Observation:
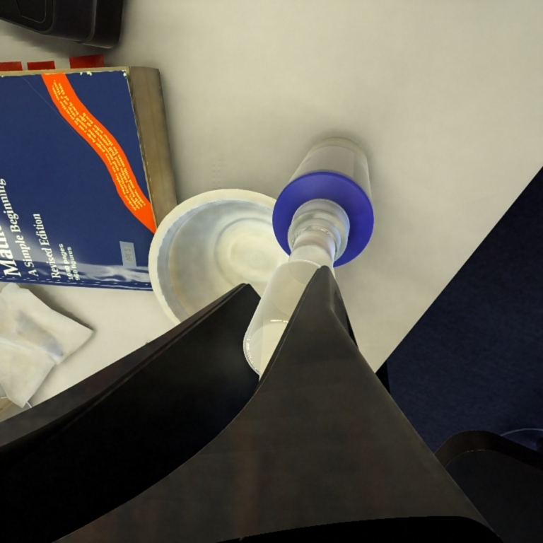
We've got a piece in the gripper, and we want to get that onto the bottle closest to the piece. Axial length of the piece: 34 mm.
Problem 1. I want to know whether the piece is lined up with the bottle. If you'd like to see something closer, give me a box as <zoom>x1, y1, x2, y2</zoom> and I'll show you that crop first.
<zoom>230, 200, 380, 350</zoom>
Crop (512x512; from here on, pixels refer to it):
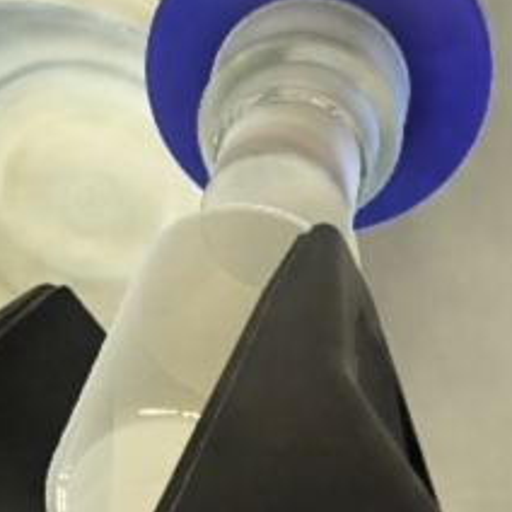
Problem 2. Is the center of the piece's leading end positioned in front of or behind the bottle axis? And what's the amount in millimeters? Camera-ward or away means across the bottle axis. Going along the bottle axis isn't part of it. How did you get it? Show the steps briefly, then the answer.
Leading end at (245,307), bottle at (273,225)
Gap along the axis ≈ 23.2 mm
Pushed straight on, it lands at (271,209)
Its miss has a component of 15.7 px toward the viewer
Scale that way ≈ 8.05 px/mm
Offset = 15.7 / 8.05 = 2.0 mm
Answer: In front, 2.0 mm
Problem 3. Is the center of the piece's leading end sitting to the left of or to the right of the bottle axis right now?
Left
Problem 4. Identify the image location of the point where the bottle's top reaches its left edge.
(198,206)
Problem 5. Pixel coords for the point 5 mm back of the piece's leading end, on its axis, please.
(238,333)
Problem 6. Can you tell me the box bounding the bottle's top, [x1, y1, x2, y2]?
[197, 154, 350, 294]
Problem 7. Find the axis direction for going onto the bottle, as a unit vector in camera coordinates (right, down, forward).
[0.20, -0.43, 0.88]
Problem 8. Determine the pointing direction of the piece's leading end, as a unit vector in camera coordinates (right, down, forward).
[0.21, -0.43, 0.88]
